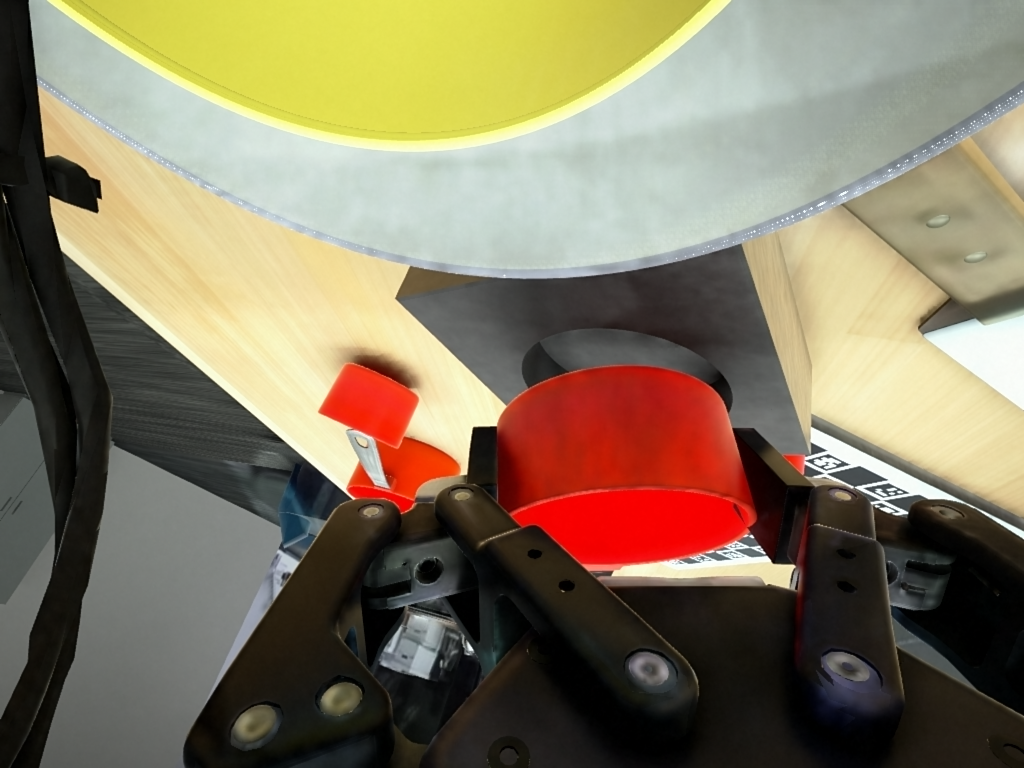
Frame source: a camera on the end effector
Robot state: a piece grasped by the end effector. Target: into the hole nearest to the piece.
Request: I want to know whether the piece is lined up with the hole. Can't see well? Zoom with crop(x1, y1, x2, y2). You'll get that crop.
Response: crop(440, 120, 920, 600)
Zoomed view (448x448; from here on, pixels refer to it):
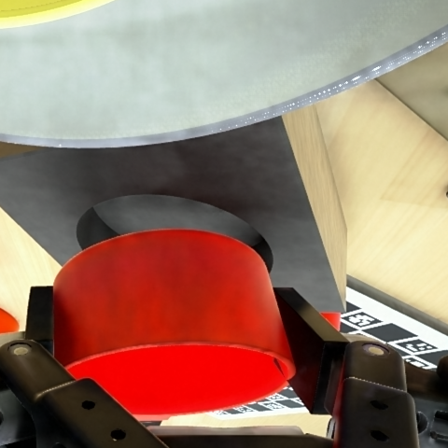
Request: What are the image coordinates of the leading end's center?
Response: (156, 282)
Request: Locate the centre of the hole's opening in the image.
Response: (169, 253)
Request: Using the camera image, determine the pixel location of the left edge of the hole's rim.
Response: (76, 234)
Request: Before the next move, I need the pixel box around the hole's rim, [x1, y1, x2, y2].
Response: [76, 194, 273, 297]
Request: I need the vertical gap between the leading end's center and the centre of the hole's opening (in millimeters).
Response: 25 mm
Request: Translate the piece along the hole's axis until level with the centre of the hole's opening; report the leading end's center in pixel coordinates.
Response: (168, 222)
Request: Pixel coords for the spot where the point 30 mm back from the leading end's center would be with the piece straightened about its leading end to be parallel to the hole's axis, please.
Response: (137, 367)
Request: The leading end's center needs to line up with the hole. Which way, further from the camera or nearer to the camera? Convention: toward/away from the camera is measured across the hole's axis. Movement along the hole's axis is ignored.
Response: Further
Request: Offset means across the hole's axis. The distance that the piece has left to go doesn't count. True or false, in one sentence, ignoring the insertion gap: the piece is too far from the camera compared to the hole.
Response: False, it is not too far from the camera.
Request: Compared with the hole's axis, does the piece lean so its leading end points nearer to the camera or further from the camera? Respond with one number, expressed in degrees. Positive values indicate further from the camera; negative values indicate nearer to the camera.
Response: +3
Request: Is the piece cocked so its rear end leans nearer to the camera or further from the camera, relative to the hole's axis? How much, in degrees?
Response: Nearer, 3 deg
